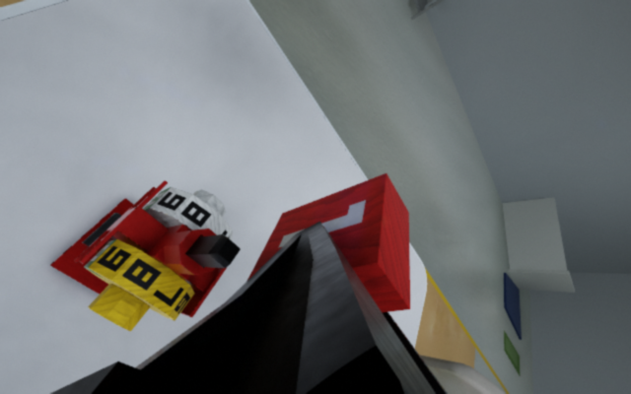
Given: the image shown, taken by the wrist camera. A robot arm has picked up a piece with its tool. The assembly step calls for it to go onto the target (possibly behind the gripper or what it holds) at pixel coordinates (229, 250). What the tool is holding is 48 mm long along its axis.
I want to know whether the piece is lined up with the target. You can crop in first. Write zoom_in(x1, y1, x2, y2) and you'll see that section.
zoom_in(180, 160, 400, 380)
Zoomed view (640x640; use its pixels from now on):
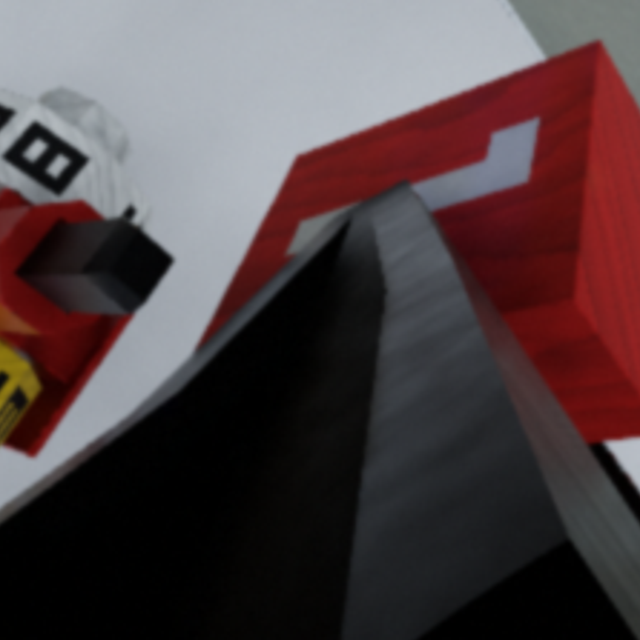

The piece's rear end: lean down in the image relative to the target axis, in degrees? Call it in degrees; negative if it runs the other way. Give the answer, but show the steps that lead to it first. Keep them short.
Leading end at [287, 301]
30 mm back along its center line: [481, 249]
If it were straight, that would be at [461, 304]
The difference has a component of 55.0 px up in the image
At about 9.14 px/mm, that's 55.0 / 9.14 = 6.0 mm
Its rear end leans asin(6.0 / 30) = 12° that way, so its leading end points down in the image
Answer: -12

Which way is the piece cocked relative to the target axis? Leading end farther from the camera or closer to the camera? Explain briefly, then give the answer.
If it were straight, the piece would be seen about 38° from end-on
It's seen about 49° from end-on
Its rear end leans 49 - 38 = 11° farther from the camera, so its leading end points closer to the camera
Answer: Closer

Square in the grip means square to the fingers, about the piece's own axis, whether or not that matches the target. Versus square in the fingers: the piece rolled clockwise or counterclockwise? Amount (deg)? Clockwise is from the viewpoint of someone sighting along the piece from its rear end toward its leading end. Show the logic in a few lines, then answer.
Across its leading end, its midline runs from [243, 253] to [328, 345]
Square in the fingers, that would run from [244, 252] to [328, 346]
So it's rolled about 1° counterclockwise
Answer: Counterclockwise, 1°

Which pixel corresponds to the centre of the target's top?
[143, 265]

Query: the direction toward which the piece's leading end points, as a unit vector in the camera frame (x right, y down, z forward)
[-0.80, 0.32, 0.50]

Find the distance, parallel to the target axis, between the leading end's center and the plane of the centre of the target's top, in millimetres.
37.6 mm

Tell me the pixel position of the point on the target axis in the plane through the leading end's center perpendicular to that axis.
[284, 260]

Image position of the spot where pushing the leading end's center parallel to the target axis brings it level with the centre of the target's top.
[145, 298]
